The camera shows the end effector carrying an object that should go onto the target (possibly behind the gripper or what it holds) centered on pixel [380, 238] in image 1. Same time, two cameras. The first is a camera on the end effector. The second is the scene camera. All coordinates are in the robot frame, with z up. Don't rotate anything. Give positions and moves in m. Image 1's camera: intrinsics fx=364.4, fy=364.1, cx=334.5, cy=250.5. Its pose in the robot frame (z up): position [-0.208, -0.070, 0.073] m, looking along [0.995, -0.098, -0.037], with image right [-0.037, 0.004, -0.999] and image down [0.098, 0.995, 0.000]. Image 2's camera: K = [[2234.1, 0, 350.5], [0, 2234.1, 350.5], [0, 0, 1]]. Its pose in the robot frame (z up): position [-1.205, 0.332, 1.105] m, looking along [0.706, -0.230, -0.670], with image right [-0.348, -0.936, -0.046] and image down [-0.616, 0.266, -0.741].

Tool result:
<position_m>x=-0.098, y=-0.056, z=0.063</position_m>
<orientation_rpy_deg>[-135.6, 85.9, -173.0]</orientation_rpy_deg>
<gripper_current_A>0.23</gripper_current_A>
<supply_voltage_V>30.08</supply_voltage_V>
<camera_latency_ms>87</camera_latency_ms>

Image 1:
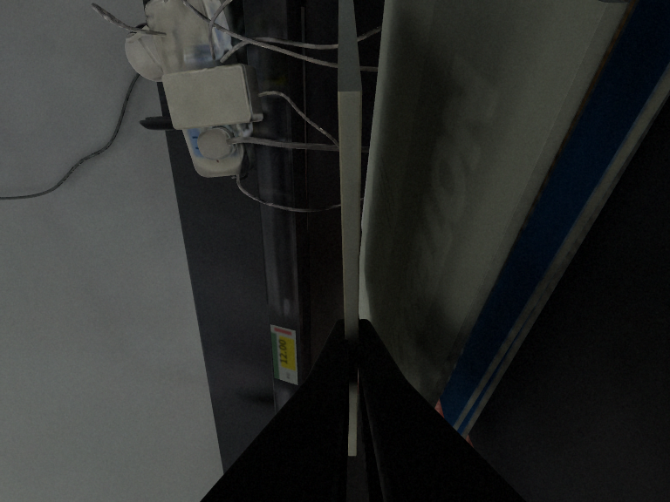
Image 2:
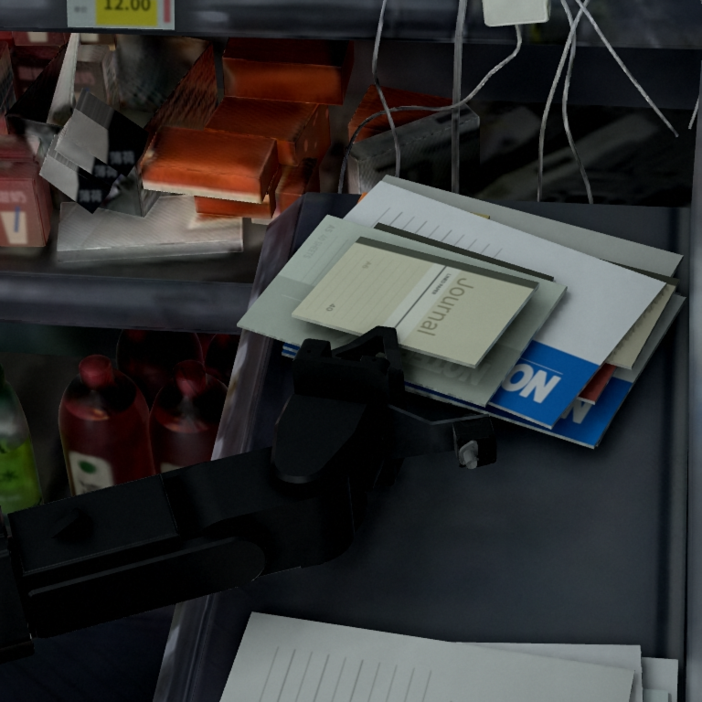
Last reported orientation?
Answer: [-135.6, 85.9, -173.0]
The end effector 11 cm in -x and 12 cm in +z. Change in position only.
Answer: x=-0.110, y=0.000, z=0.120
